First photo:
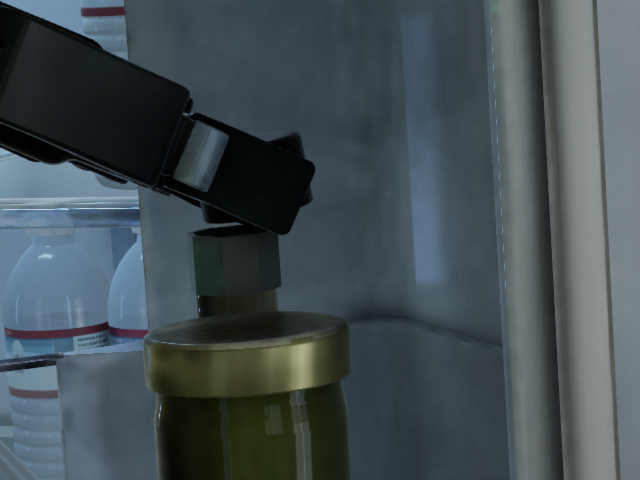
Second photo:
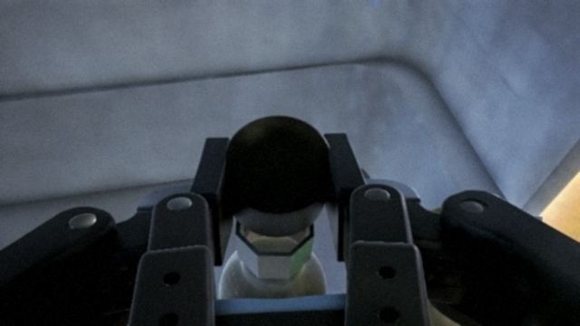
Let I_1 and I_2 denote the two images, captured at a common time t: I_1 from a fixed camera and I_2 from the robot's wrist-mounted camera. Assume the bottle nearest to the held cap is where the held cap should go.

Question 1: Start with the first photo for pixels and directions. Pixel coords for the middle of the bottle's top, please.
(231, 230)
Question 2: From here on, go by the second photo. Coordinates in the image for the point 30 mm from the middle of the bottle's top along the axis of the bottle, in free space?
(275, 161)
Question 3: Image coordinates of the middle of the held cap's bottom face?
(276, 190)
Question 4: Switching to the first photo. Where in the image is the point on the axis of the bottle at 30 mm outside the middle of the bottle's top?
(224, 122)
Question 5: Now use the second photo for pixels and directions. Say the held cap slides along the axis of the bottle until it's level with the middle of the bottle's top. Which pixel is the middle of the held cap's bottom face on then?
(276, 199)
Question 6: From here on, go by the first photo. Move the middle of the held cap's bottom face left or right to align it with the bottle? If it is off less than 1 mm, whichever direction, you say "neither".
left
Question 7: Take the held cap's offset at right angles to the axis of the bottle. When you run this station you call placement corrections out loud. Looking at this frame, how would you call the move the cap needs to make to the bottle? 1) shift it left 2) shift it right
1
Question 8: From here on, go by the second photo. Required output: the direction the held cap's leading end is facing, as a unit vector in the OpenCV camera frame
[-0.03, 0.49, 0.87]
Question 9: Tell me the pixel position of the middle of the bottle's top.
(275, 220)
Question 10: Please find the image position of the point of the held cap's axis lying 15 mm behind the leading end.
(277, 167)
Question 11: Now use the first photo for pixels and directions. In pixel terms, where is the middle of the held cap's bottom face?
(258, 211)
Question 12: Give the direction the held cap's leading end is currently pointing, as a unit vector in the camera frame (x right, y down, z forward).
[0.18, 0.97, 0.14]
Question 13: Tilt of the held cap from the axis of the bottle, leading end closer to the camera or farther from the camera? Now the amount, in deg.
1.4° farther
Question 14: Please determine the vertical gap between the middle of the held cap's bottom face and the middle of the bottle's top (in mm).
4.7
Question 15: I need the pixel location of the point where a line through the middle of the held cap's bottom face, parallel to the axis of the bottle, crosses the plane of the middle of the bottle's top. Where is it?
(259, 228)
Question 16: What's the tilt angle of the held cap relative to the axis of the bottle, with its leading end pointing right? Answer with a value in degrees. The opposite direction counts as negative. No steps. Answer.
7.3
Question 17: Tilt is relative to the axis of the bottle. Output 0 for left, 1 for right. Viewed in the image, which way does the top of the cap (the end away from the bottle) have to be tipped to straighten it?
1
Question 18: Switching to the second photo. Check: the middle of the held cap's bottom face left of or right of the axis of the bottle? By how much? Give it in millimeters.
0.5 mm right
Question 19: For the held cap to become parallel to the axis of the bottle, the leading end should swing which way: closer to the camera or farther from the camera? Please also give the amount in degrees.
7.4° closer
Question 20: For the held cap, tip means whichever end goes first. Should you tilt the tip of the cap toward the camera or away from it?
toward
